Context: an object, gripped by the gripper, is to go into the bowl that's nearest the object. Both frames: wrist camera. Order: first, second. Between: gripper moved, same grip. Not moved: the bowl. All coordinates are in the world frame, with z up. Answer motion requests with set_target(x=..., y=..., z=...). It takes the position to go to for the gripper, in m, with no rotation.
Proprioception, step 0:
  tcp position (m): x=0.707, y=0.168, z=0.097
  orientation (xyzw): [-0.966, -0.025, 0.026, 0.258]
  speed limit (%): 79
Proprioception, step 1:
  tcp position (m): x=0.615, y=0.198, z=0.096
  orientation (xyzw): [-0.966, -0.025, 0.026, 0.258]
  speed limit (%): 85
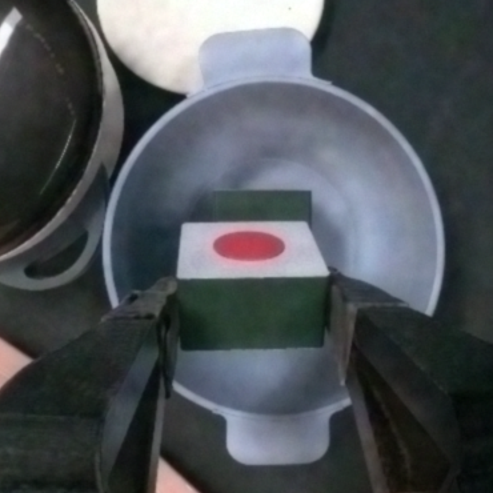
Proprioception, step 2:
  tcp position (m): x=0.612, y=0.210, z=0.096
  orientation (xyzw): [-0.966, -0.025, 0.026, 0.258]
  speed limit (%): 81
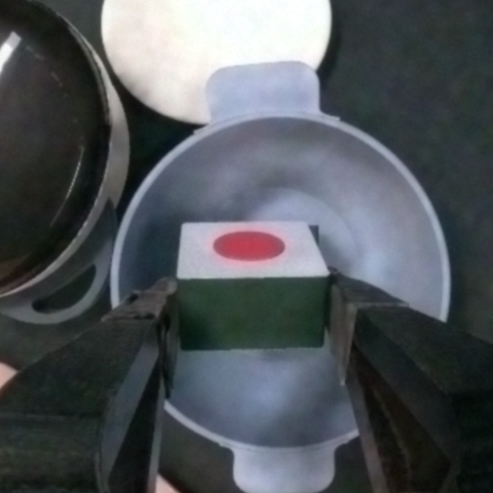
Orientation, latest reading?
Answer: [-0.966, -0.025, 0.026, 0.258]
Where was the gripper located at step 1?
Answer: x=0.615, y=0.198, z=0.096
